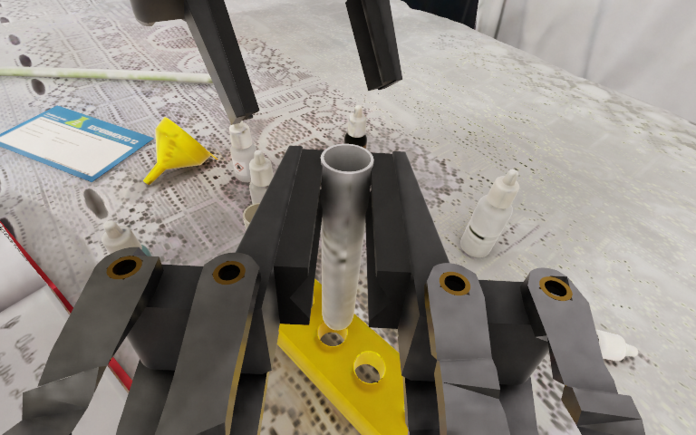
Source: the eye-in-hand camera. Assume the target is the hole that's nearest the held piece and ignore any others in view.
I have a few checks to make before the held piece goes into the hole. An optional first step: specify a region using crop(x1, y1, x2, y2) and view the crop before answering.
crop(240, 240, 400, 400)
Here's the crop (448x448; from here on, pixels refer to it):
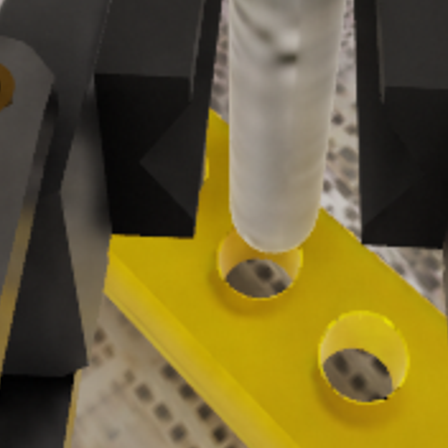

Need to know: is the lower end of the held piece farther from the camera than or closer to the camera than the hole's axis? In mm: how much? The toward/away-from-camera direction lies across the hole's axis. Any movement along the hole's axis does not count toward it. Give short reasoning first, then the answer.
Lower end at (273, 223), hole at (259, 257)
Gap along the axis ≈ 19.7 mm
Pushed straight in, it lands at (269, 270)
Its miss has a component of 12.2 px closer to the camera
Scale that way ≈ 4.88 px/mm
Offset = 12.2 / 4.88 = 2.5 mm
So: Closer, 2.5 mm

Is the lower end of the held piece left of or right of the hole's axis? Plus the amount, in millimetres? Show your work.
Lower end at (273, 223), hole at (259, 257)
Gap along the axis ≈ 19.7 mm
Pushed straight in, it lands at (269, 270)
Its miss has a component of 10.8 px right
Scale that way ≈ 5.09 px/mm
Offset = 10.8 / 5.09 = 2.1 mm
So: Right, 2.1 mm

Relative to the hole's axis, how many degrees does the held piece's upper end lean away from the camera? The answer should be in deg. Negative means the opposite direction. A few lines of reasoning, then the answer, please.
Lower end at (273, 223)
50 mm back along its center line: (284, 43)
If it were straight, that would be at (287, 62)
The difference has a component of 18.3 px farther from the camera
At about 5.6 px/mm, that's 18.3 / 5.6 = 3.3 mm
Its upper end leans asin(3.3 / 50) = 4° that way, so its lower end points closer to the camera
So: 4

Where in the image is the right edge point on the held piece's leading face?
(310, 225)

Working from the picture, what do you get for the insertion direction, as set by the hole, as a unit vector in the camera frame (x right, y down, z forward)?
[-0.06, 0.68, 0.73]

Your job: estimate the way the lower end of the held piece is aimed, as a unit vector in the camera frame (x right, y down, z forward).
[-0.05, 0.72, 0.69]

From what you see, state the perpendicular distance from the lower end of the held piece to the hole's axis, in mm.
3.3 mm
